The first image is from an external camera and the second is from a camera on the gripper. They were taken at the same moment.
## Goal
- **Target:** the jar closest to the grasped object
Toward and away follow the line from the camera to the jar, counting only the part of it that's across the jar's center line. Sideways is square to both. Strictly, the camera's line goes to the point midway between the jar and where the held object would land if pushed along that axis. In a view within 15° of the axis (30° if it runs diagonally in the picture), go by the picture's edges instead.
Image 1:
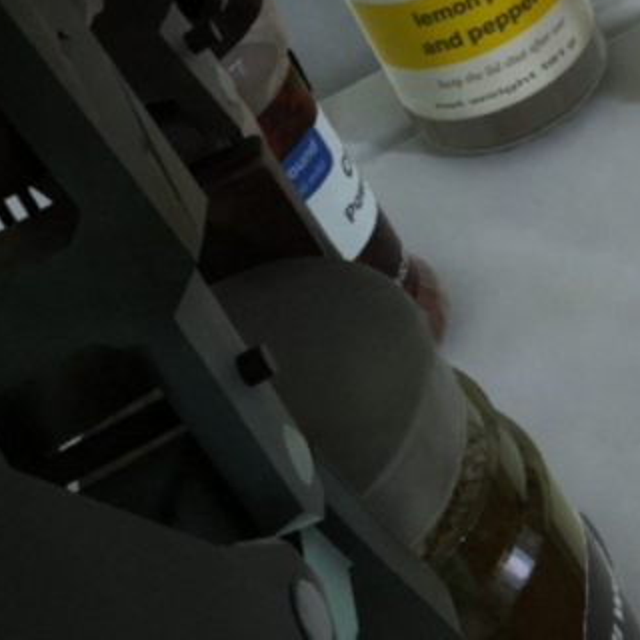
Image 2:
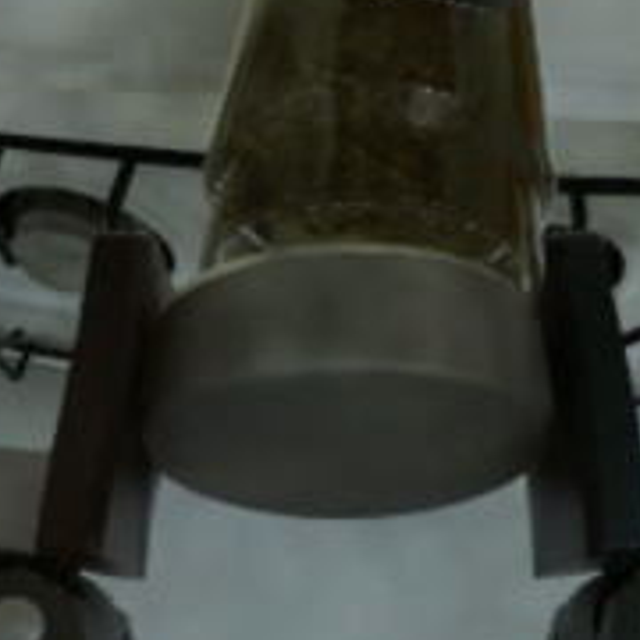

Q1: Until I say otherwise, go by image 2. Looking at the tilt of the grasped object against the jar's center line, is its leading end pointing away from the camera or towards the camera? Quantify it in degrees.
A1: 5.4° away
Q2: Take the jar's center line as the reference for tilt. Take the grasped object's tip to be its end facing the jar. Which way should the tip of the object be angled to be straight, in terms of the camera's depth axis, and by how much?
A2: Toward the camera, 5.4°
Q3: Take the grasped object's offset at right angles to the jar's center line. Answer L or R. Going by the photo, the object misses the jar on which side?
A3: L
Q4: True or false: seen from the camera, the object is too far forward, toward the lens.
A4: False
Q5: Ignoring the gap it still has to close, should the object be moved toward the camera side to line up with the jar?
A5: Yes
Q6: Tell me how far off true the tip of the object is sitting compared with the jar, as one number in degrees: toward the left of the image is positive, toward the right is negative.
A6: 5.7°
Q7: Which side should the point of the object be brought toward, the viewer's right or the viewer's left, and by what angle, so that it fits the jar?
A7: The viewer's right, 5.7°
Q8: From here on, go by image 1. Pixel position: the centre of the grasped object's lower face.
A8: [294, 457]
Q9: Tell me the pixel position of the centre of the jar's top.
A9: [354, 477]
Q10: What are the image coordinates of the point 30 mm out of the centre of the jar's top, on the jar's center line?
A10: [234, 323]
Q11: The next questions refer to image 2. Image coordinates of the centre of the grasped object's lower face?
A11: [345, 355]
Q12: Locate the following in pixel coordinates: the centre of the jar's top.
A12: [370, 294]
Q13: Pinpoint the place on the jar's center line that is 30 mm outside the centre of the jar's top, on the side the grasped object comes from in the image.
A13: [341, 555]
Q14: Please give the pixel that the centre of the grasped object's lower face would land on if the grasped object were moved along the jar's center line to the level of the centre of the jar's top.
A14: [350, 313]
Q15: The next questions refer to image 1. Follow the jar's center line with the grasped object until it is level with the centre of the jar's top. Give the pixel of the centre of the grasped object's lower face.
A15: [314, 482]
